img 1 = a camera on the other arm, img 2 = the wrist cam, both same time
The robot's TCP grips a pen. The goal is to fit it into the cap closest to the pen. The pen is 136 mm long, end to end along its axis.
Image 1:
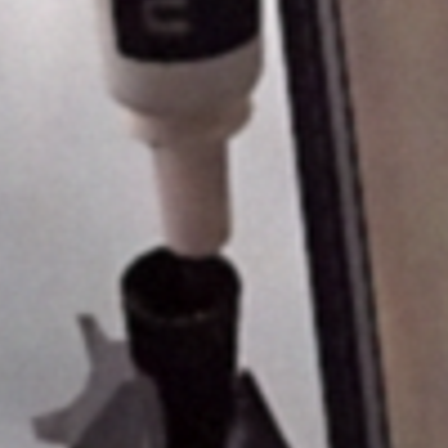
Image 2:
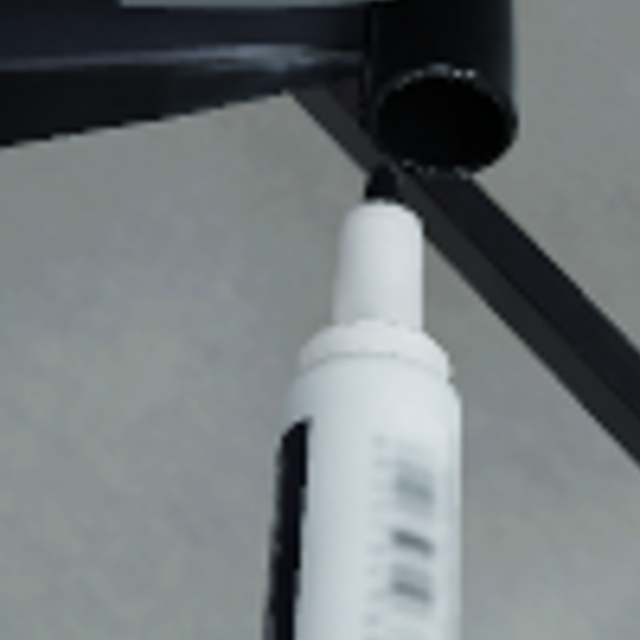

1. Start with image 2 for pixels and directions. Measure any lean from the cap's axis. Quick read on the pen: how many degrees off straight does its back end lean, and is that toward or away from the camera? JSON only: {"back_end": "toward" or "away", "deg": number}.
{"back_end": "toward", "deg": 3}
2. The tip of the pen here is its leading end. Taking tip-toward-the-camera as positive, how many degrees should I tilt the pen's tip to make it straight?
3 degrees
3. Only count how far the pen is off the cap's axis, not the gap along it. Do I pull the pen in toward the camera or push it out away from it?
Pull it in toward the camera, 1.9 mm.
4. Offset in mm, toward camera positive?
-1.9 mm
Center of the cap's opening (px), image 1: (180, 282)
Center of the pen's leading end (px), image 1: (202, 288)
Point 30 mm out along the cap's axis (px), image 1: (173, 51)
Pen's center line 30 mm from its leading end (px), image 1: (181, 43)
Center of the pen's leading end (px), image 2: (384, 165)
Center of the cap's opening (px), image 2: (440, 126)
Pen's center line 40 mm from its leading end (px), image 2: (365, 543)
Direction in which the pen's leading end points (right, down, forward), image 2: [0.00, -0.89, 0.45]
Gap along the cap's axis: 3.3 mm
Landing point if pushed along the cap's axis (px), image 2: (386, 137)
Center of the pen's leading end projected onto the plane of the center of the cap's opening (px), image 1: (202, 309)
